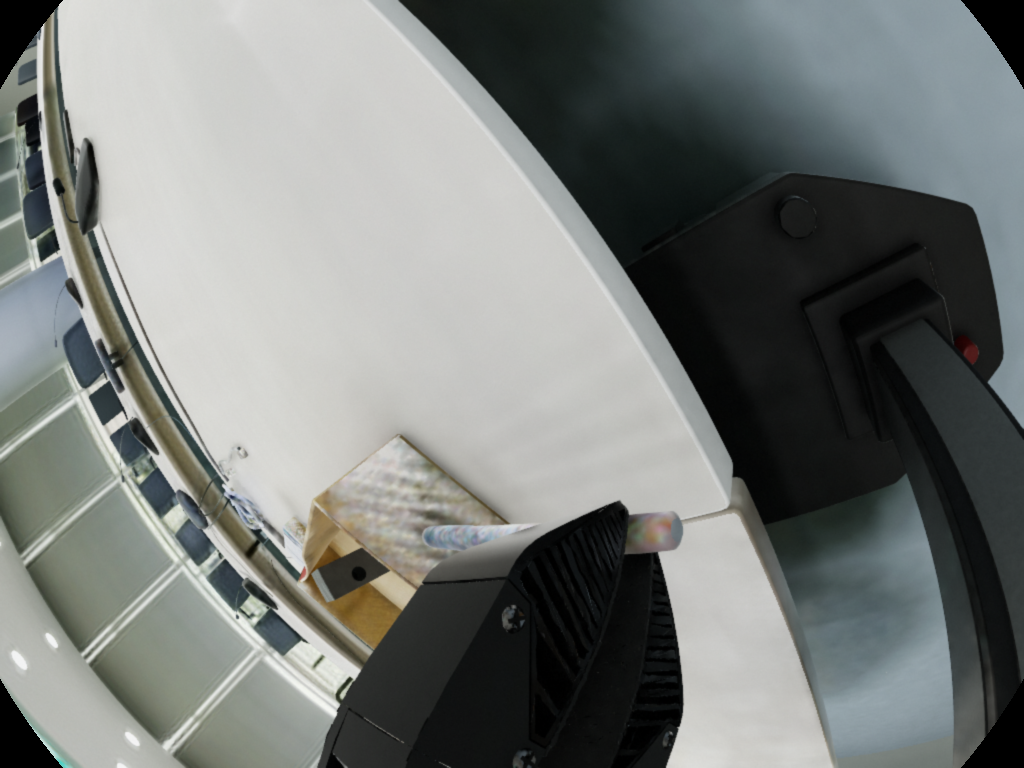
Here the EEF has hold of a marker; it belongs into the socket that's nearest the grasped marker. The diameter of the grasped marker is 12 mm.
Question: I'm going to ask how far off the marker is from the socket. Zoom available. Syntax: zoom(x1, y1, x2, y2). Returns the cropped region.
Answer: zoom(310, 490, 460, 640)
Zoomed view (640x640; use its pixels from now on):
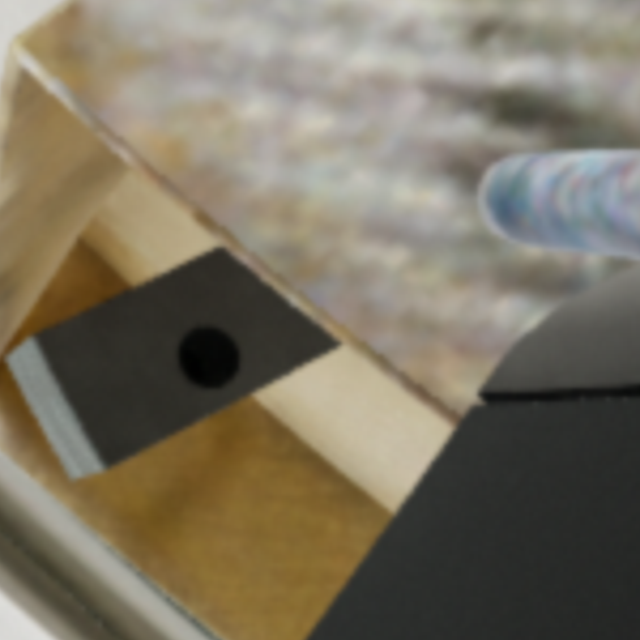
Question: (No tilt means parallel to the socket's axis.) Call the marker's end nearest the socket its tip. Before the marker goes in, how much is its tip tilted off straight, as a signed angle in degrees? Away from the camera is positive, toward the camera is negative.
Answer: +5°
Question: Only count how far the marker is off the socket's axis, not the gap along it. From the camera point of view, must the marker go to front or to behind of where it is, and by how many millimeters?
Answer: To front, 3.4 mm
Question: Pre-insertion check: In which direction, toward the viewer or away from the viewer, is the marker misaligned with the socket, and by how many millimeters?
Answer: Away from the viewer, 3.4 mm
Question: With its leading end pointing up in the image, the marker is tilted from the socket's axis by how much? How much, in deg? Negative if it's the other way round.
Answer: 12
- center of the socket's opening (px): (209, 357)
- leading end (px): (513, 198)
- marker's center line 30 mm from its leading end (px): (624, 203)
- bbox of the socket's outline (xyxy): [178, 326, 239, 388]
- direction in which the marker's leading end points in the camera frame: [-0.57, 0.30, 0.76]
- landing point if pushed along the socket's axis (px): (221, 347)
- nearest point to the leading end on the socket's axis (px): (494, 214)
